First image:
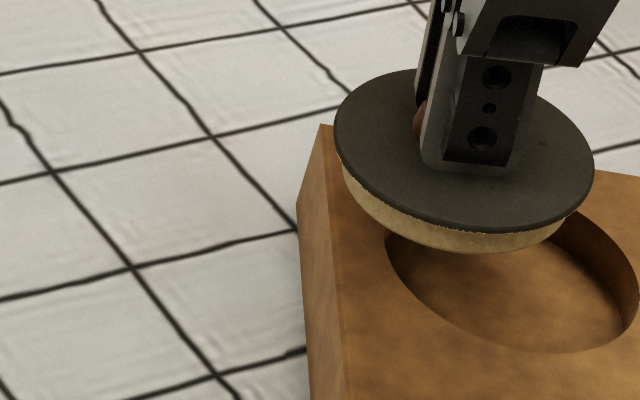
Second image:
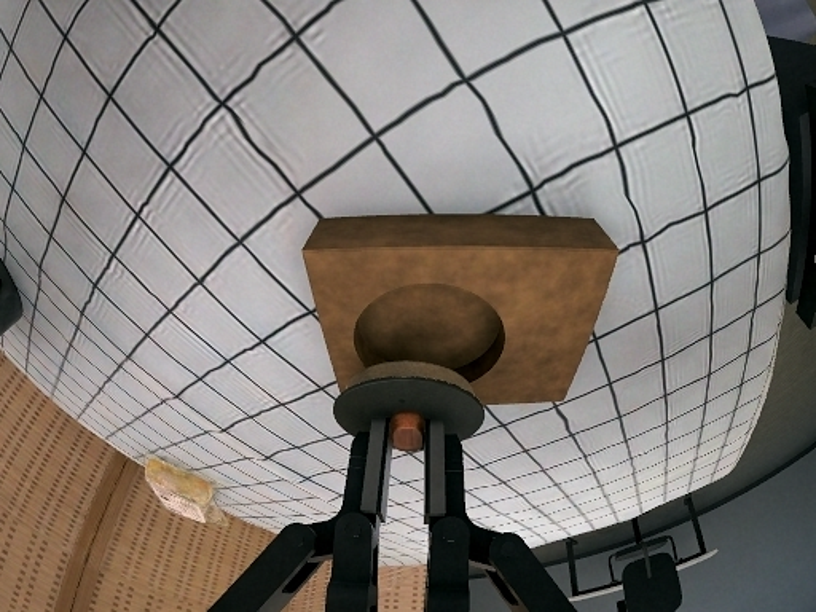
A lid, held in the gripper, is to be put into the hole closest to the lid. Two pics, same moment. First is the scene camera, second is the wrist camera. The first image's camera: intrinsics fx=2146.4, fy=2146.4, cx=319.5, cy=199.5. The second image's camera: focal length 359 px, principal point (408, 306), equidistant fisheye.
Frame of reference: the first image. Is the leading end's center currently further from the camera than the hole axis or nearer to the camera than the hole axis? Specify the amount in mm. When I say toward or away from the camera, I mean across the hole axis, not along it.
Further, 2 mm
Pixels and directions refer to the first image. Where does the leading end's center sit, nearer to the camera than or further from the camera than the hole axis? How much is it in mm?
Further, 2 mm
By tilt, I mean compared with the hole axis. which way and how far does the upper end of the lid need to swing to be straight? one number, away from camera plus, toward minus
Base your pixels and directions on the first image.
+2°
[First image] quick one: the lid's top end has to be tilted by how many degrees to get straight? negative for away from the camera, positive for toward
-2°
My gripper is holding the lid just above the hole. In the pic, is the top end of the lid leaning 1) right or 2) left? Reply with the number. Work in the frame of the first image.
2
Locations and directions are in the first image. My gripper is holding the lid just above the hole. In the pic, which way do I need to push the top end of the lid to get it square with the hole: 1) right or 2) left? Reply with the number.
1
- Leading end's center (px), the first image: (455, 182)
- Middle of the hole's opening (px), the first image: (512, 261)
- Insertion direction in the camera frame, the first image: [-0.24, 0.77, 0.59]
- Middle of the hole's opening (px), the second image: (429, 345)
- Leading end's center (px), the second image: (409, 397)
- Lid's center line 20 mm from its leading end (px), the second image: (407, 441)
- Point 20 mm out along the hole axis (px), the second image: (429, 384)
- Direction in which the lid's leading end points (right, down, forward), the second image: [0.04, -0.70, 0.71]
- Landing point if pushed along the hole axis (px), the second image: (410, 372)
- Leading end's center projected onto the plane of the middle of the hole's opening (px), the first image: (439, 228)
